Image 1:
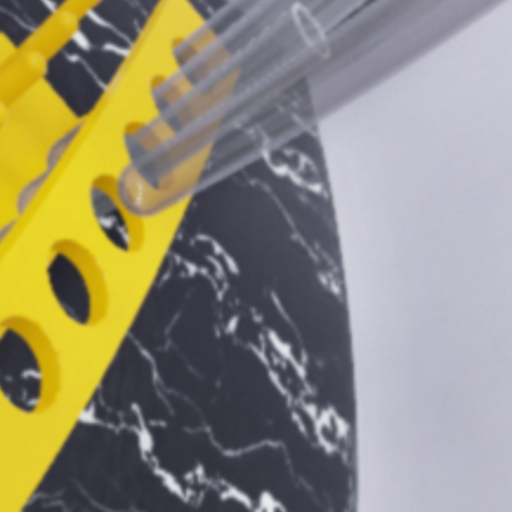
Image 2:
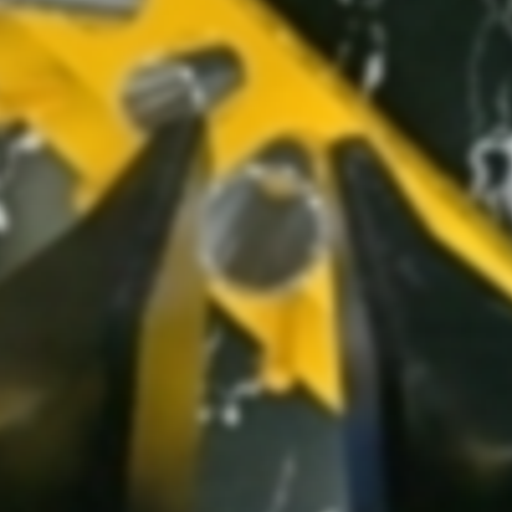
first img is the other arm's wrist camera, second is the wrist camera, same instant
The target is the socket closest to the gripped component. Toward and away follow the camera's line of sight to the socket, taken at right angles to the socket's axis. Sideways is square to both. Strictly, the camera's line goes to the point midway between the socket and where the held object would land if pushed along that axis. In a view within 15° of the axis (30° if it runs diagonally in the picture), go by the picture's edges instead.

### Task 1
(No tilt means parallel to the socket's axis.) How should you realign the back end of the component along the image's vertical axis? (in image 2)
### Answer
Tilt it down
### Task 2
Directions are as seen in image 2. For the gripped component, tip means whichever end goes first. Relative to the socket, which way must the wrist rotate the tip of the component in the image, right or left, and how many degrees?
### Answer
Right, 2 degrees
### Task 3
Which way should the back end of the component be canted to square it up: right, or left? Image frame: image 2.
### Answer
It should be canted left.
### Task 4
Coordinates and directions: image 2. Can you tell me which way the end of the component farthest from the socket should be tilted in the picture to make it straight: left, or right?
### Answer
Left
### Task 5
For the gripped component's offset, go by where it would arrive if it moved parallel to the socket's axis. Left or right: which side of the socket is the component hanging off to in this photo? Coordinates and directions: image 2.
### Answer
left
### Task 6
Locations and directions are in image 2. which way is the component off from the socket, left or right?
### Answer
left
